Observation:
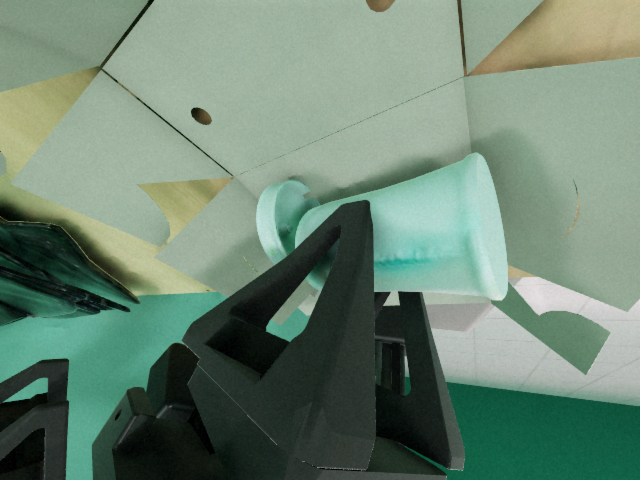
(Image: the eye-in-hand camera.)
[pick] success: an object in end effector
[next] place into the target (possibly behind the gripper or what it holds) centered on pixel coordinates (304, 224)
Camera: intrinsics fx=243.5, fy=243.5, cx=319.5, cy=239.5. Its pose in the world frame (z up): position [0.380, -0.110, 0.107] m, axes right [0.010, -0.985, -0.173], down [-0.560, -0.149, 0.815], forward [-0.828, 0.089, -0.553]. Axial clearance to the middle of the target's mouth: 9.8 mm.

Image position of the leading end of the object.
(327, 248)
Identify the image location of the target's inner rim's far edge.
(324, 222)
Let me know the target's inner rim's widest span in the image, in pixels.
87 px
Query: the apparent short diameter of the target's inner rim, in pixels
47 px
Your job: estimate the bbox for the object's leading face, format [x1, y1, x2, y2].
[294, 206, 352, 292]
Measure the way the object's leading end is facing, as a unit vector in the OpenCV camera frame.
[-0.73, 0.13, 0.67]
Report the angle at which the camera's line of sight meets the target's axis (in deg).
57 degrees
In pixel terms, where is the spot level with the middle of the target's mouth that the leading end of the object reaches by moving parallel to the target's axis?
(312, 251)
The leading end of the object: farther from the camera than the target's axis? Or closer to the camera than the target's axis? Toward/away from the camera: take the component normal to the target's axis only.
farther
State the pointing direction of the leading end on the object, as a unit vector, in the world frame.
[-0.63, 0.76, -0.14]
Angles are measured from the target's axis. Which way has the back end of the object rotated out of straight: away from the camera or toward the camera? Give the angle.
Toward the camera, 12°
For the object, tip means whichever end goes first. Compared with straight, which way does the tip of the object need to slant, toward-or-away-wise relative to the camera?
Toward the camera
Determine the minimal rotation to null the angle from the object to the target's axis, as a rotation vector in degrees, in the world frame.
[7, 4, -9]
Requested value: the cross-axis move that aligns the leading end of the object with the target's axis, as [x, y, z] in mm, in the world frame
[10.5, 6.2, -10.2]
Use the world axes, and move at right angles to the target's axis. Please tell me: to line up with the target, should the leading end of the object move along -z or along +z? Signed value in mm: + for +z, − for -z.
-10.2
